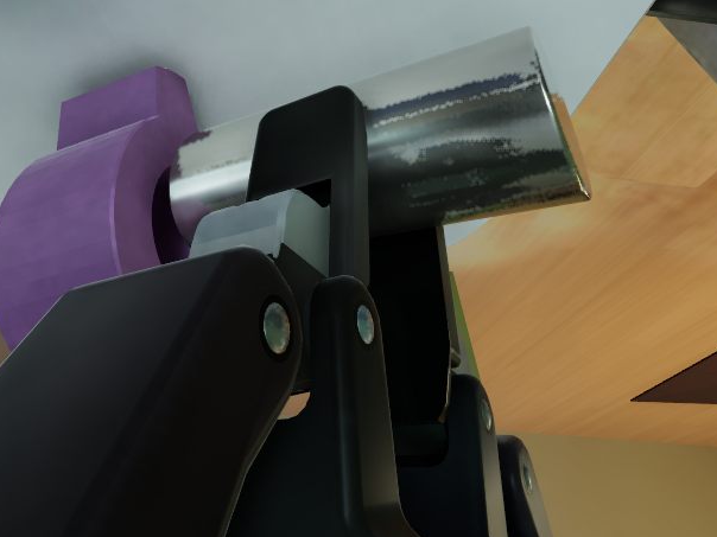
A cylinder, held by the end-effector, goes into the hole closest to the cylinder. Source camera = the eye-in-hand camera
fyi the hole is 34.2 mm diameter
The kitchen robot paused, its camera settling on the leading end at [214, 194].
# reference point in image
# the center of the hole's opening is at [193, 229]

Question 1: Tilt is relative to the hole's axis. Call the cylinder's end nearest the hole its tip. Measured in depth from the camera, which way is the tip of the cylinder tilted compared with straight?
Away from the camera
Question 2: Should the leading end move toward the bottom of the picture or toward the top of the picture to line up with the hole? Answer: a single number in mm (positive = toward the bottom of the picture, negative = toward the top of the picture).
6.7
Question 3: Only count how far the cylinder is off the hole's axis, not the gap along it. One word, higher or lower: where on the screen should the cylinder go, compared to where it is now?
lower
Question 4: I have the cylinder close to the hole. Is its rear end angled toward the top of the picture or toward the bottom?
Bottom
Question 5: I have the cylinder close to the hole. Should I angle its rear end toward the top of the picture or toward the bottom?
Top
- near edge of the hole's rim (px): [154, 242]
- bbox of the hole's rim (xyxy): [151, 162, 227, 302]
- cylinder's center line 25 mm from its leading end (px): [297, 173]
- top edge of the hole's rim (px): [178, 162]
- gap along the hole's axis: 8.4 mm
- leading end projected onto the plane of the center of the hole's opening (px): [185, 202]
